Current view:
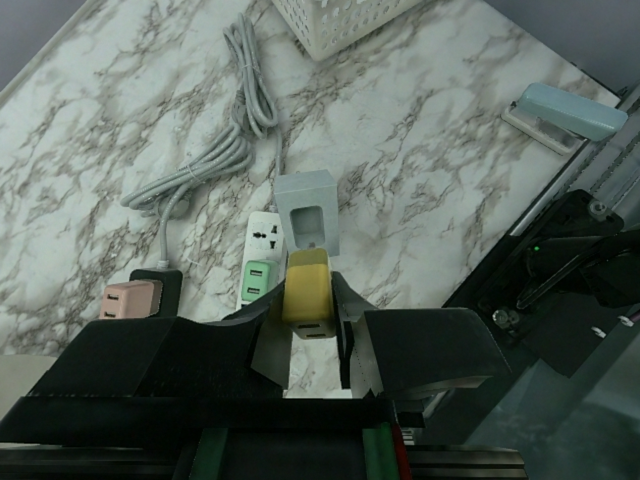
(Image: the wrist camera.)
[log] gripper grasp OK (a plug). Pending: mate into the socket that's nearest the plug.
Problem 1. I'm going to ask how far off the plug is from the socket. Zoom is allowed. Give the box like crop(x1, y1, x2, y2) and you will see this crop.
crop(190, 120, 430, 360)
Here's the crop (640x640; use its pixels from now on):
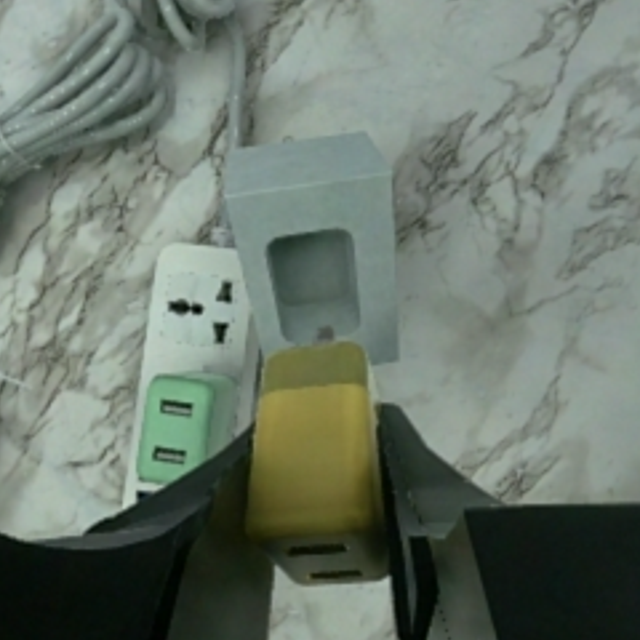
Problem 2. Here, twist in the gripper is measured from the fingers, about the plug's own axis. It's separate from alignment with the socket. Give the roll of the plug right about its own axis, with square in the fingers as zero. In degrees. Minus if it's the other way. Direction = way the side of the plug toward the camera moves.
-6
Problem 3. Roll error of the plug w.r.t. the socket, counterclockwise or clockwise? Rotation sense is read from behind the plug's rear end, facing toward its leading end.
counterclockwise
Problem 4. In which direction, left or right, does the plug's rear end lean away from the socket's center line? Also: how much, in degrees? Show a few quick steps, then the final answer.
Leading end at x=329, y=341
50 mm back along its center line: x=326, y=508
If it were straight, that would be at x=358, y=478
The difference has a component of 38.7 px left
At about 4.44 px/mm, that's 38.7 / 4.44 = 8.7 mm
Its rear end leans asin(8.7 / 50) = 10° that way, so its leading end points right
So: left, 10°
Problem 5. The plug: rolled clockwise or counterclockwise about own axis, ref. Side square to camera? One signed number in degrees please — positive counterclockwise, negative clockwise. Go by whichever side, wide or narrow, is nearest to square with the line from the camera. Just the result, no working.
13
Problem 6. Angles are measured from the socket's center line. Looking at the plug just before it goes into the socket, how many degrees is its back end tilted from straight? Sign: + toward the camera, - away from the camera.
-12°
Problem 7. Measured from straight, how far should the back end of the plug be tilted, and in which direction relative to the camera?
12°, toward the camera
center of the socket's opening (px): x=315, y=289
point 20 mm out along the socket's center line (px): x=322, y=321
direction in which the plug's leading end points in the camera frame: [-0.01, -0.75, 0.66]
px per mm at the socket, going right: 2.8
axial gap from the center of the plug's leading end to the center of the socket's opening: 35.7 mm
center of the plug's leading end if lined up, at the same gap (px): x=328, y=350
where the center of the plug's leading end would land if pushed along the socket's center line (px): x=316, y=280
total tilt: 16°
